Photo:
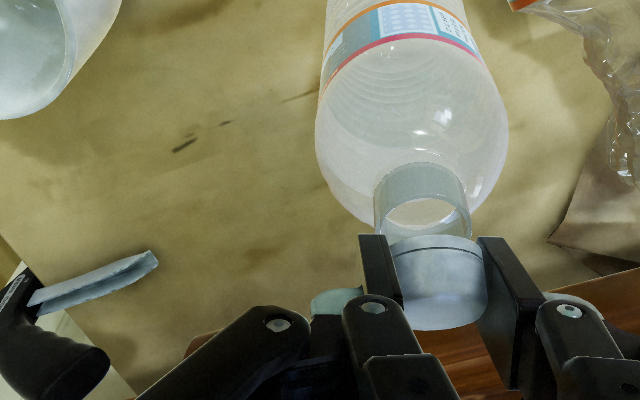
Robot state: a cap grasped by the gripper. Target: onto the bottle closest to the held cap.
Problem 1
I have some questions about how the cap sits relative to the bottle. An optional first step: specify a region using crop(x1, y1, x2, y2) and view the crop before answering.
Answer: crop(330, 170, 510, 350)
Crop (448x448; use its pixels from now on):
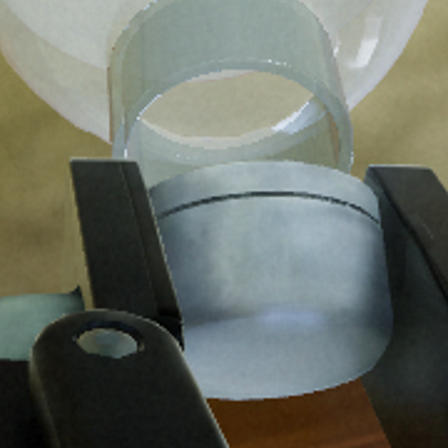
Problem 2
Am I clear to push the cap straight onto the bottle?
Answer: Not yet. Tilt the cap's back end 24.7 degrees toward the camera, pivoting on its leading end. Then push it straight on.
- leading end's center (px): (246, 217)
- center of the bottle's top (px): (232, 157)
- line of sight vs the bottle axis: 37.9 degrees
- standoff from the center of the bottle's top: 10.2 mm
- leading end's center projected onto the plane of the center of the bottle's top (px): (237, 157)
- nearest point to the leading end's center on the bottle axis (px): (241, 218)
